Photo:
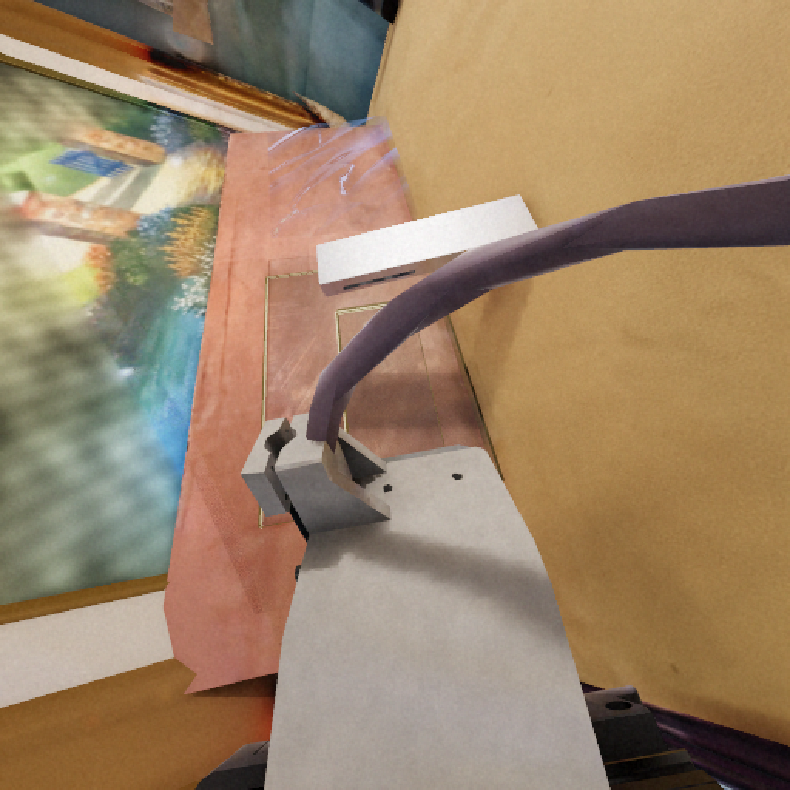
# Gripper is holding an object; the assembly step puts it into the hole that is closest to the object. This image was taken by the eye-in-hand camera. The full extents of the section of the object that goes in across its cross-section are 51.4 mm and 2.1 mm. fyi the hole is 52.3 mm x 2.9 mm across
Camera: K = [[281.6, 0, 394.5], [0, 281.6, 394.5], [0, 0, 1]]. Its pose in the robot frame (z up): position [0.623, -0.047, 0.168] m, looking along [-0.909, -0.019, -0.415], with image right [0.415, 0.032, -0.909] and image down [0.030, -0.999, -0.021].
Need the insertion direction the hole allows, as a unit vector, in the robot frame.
[-0.46, 0.89, 0.00]
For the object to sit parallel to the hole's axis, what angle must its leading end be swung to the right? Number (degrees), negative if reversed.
-1
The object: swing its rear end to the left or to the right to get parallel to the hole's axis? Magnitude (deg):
1° right
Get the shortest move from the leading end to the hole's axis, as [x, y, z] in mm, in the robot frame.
[0.8, 0.4, -6.8]
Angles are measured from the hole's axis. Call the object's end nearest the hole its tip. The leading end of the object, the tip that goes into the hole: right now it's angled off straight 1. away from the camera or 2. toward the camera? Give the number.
2
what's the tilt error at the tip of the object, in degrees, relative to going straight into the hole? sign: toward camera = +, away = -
+2°
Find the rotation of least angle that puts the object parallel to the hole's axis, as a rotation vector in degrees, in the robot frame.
[0, 0, 2]
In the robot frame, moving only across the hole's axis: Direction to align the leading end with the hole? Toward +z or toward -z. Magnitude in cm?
0.68 cm -z
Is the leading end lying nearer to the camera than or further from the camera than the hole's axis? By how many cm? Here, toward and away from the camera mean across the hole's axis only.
0.23 cm nearer
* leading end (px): (373, 303)
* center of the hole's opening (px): (378, 280)
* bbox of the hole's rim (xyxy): [342, 269, 415, 289]
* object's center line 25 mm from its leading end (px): (378, 335)
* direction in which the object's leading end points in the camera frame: [-0.15, -0.92, 0.37]
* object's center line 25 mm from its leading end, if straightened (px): (378, 334)
